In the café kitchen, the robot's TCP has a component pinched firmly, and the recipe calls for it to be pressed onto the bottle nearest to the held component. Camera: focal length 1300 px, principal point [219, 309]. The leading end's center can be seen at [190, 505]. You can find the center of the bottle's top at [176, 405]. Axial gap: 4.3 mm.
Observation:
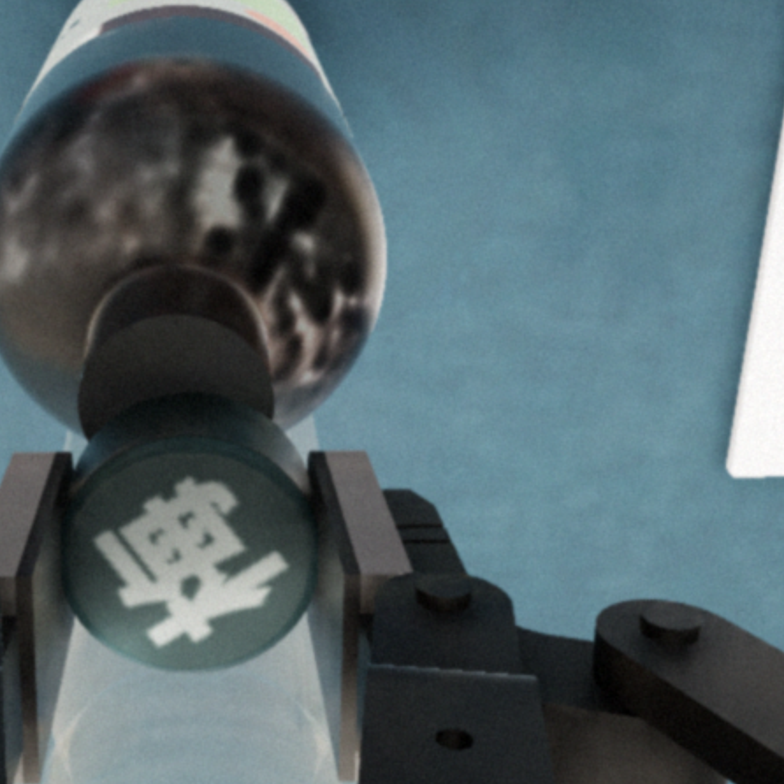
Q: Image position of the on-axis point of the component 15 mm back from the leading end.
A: [189, 564]
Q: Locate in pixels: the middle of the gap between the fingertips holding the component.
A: [190, 547]
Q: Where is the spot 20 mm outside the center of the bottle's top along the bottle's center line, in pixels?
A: [174, 489]
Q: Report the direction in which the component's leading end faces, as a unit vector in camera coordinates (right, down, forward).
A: [-0.01, -0.29, 0.96]
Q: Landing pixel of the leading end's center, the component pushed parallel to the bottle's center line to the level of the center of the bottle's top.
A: [190, 487]
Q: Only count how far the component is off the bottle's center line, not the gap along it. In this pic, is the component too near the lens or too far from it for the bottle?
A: Too far
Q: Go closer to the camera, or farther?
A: Closer.
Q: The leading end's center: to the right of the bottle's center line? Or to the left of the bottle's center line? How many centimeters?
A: Right, 0.18 cm
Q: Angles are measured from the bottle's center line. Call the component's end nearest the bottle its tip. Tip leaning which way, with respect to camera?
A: Away from the camera.
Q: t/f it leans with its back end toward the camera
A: true
